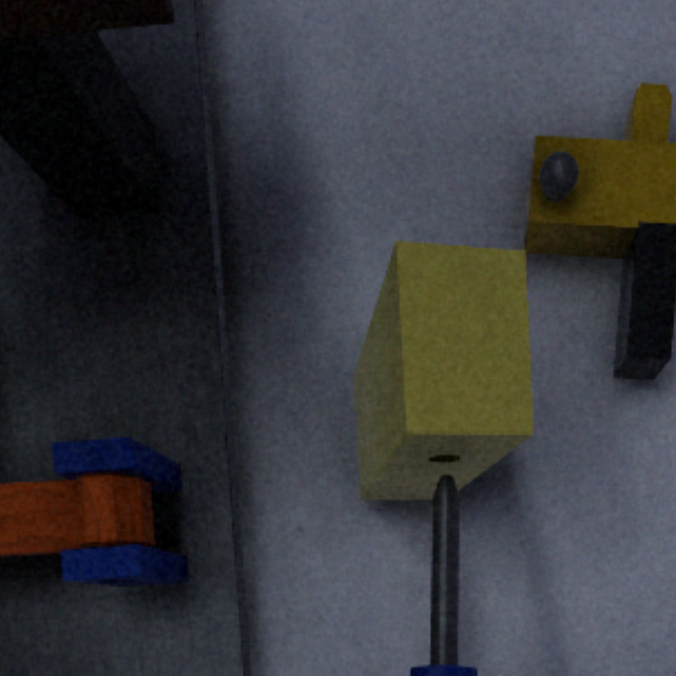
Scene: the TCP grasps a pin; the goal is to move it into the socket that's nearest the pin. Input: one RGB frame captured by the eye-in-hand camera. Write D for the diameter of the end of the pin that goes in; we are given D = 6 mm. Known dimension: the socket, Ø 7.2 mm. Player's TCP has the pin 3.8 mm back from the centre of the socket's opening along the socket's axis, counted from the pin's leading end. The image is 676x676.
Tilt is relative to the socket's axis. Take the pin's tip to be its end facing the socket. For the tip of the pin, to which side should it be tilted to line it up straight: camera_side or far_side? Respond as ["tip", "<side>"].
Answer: ["tip", "camera_side"]

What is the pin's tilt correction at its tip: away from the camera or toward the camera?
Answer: The tip needs 11° toward the camera.

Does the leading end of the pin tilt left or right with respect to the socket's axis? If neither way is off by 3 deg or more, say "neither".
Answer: Right

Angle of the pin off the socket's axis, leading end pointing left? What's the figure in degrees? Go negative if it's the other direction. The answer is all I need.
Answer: -4

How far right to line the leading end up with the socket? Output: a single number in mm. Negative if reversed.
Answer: -0.2

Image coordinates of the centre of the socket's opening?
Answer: (444, 459)

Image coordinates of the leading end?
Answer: (446, 476)

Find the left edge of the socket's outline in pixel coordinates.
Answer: (428, 460)

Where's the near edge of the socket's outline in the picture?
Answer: (444, 455)

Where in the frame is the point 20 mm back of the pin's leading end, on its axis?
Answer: (445, 563)

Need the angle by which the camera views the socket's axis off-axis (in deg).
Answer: 77

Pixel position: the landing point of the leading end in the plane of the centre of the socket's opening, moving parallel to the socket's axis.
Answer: (445, 459)

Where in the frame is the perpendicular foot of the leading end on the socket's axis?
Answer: (445, 476)

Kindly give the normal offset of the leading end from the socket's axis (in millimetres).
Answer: 0.3
